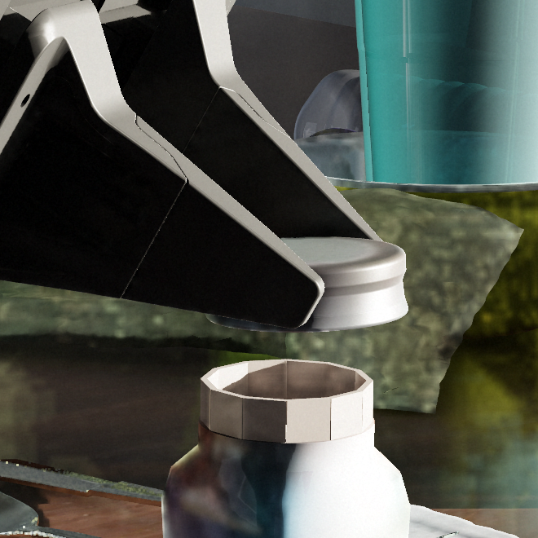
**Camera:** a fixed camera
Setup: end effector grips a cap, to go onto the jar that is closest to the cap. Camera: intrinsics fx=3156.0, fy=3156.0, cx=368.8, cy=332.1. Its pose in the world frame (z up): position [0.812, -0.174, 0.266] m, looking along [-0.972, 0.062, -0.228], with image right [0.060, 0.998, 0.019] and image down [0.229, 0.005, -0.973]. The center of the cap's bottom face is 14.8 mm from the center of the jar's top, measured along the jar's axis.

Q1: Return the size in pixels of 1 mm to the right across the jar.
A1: 4.8
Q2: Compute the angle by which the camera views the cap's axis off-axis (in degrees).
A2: 79.4
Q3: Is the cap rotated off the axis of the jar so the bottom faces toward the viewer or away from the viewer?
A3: Toward
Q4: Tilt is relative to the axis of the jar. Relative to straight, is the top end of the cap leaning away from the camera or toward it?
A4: It leans 2.2 degrees away from the camera.
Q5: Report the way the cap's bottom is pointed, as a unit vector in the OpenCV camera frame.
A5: [0.02, 0.98, 0.19]
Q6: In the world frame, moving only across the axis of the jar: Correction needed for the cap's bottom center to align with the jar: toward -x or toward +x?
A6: -x
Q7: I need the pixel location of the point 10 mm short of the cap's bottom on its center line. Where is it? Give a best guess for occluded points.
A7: (305, 266)
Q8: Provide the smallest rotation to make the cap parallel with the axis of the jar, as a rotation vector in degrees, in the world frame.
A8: [-2, 2, 0]
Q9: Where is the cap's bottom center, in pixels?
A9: (306, 313)
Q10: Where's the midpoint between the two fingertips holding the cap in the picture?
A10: (346, 291)
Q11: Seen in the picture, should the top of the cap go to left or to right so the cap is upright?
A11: right
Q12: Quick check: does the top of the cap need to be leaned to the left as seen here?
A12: No.
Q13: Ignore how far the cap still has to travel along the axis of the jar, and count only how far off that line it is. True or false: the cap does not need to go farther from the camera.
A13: False
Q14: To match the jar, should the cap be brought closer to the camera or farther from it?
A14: Farther
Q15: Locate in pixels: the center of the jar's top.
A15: (287, 379)
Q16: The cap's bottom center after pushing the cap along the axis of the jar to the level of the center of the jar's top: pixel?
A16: (305, 382)
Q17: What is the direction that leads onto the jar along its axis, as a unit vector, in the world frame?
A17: [0.00, 0.00, -1.00]
